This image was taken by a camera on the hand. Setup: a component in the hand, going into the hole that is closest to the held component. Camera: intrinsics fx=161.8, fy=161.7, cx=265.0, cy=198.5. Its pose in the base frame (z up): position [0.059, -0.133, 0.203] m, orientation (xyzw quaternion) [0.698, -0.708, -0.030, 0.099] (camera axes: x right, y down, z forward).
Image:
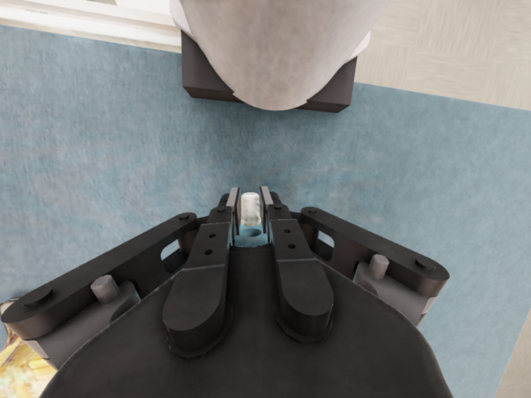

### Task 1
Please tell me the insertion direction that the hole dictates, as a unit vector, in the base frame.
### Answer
[-1.00, 0.00, 0.00]
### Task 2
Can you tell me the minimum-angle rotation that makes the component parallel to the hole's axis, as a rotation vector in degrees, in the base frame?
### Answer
[0, 9, 0]
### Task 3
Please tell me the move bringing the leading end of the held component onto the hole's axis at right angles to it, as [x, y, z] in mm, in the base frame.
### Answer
[0.0, 0.1, 0.2]
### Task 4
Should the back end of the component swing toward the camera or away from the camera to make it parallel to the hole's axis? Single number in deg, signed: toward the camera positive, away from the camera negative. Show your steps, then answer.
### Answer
If it were straight, the component would be seen about 72° from end-on
It's seen about 63° from end-on
Its back end leans 72 - 63 = 9° toward the camera, so its leading end points away from the camera
Answer: -9
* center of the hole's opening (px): (251, 232)
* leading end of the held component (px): (250, 221)
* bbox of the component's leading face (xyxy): [240, 217, 260, 226]
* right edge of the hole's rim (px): (261, 232)
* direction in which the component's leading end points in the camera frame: [-0.01, 0.94, 0.33]
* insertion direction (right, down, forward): [0.00, 0.98, 0.18]
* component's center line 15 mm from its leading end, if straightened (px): (250, 203)
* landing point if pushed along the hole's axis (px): (251, 232)
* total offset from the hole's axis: 0.2 mm
